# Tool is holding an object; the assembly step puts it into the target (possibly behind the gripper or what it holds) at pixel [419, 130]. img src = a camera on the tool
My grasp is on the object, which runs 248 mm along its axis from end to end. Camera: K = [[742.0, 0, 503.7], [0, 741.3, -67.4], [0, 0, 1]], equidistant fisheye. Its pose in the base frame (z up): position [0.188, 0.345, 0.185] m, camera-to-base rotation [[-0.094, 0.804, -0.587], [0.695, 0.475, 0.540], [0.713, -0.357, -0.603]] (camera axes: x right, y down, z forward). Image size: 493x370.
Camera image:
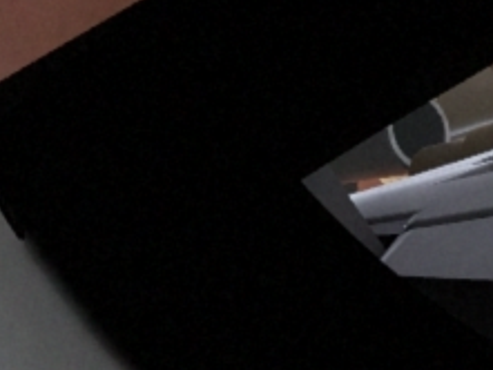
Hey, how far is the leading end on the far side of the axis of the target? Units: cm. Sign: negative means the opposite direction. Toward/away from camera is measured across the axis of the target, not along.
-0.10
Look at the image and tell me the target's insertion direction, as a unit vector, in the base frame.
[0.00, 0.00, -1.00]
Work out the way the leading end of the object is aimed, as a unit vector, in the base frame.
[0.00, -0.01, -1.00]
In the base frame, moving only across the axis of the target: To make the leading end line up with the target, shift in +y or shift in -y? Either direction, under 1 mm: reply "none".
-y
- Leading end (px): (432, 178)
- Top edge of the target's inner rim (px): (412, 98)
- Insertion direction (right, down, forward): [-0.71, 0.36, 0.60]
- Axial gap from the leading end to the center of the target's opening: 0.13 cm
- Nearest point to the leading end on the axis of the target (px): (423, 129)
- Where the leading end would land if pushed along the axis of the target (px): (428, 178)
